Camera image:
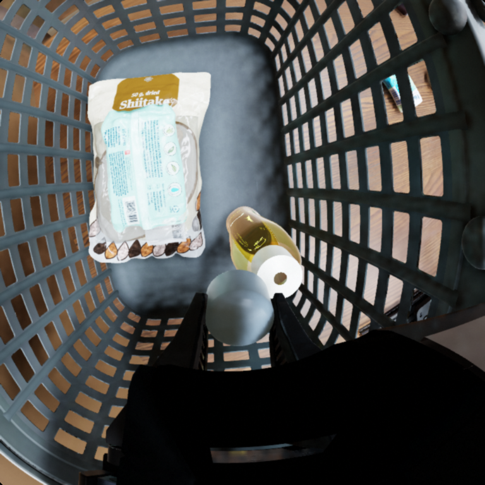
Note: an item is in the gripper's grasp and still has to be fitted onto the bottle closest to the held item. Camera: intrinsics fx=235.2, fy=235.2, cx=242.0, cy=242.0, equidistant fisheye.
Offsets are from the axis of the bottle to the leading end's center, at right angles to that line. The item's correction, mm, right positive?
26.1 mm
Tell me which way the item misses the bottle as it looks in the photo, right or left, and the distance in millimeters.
Left, 26.1 millimeters
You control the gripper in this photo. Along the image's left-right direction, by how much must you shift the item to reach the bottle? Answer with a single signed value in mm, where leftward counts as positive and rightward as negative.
-26.1 mm
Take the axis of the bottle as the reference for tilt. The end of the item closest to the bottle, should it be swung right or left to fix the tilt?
It should be swung left.
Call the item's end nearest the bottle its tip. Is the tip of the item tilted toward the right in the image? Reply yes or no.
yes
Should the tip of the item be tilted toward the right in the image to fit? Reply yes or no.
no
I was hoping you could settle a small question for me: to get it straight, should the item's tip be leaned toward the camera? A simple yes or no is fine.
No
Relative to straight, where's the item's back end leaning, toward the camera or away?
It's leaning away from the camera.
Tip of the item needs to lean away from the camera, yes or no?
Yes
